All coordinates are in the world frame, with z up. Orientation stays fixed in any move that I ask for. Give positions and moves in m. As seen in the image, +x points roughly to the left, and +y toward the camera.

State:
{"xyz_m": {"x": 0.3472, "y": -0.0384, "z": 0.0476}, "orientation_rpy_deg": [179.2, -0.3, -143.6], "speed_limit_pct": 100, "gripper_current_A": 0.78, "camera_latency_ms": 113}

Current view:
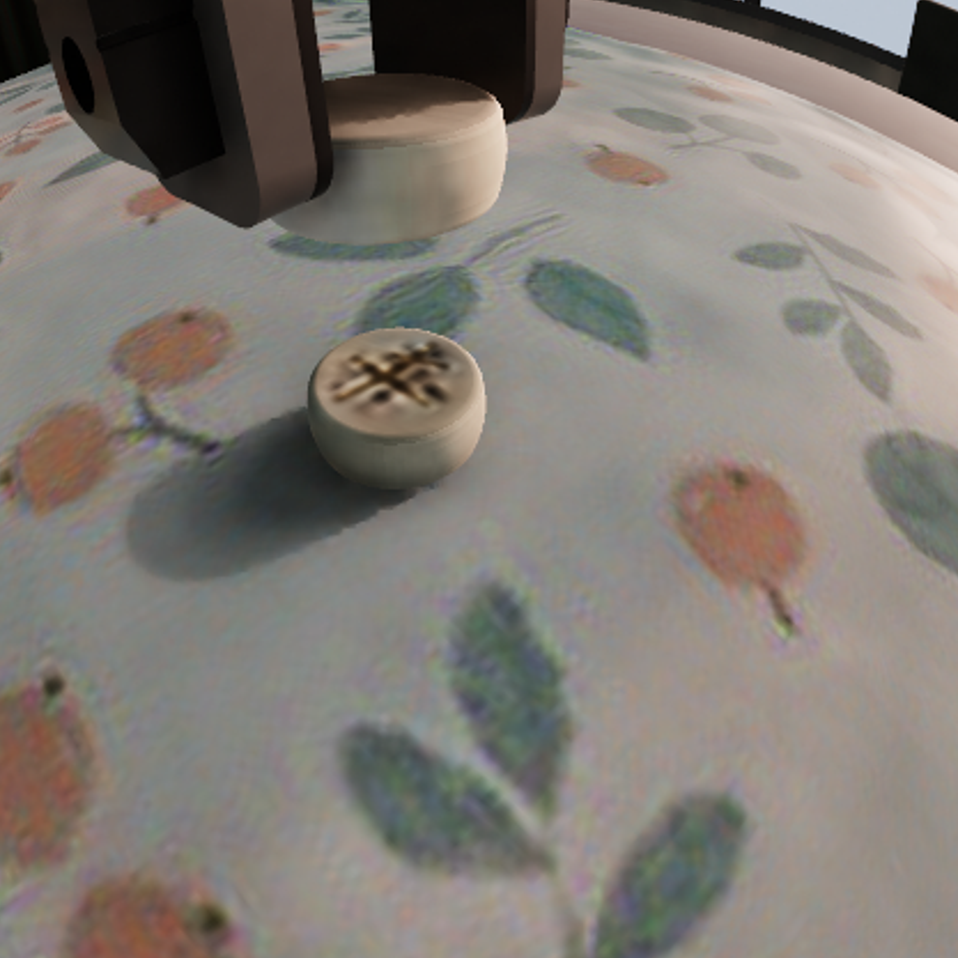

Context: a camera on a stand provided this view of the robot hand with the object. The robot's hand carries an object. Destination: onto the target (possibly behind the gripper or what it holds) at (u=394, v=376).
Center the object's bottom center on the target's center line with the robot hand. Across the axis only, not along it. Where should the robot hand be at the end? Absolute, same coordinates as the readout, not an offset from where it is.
{"x": 0.3468, "y": -0.0423, "z": 0.0476}

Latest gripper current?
0.78 A

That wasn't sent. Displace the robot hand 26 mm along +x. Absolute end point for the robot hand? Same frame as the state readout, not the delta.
{"x": 0.3732, "y": -0.0384, "z": 0.0476}
